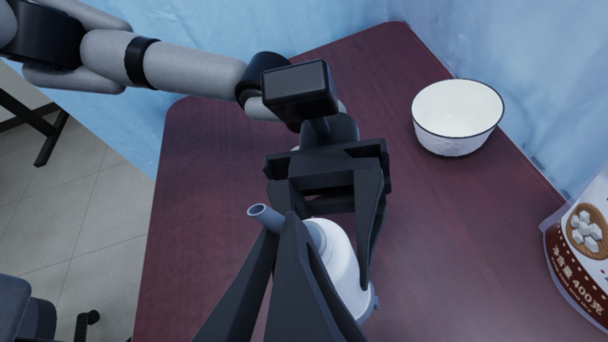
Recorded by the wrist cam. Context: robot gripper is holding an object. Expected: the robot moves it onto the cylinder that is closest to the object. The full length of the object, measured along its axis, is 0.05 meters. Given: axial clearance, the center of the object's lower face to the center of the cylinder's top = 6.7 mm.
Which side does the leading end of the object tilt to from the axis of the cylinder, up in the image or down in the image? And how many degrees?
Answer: up, 5 degrees

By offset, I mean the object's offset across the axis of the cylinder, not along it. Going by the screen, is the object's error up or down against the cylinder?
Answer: The error is down on the screen.

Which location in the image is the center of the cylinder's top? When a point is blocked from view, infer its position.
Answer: (305, 241)

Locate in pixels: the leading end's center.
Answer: (305, 242)

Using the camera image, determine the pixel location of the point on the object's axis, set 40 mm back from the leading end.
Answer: (266, 215)

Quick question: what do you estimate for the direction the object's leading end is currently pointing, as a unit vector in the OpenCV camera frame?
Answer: [0.40, 0.46, 0.79]

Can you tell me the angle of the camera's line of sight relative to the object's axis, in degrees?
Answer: 28 degrees

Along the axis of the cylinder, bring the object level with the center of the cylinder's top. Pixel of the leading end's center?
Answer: (308, 247)

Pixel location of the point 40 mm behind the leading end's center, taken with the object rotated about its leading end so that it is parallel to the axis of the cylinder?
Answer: (279, 205)

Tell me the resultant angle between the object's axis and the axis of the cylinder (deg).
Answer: 9 degrees
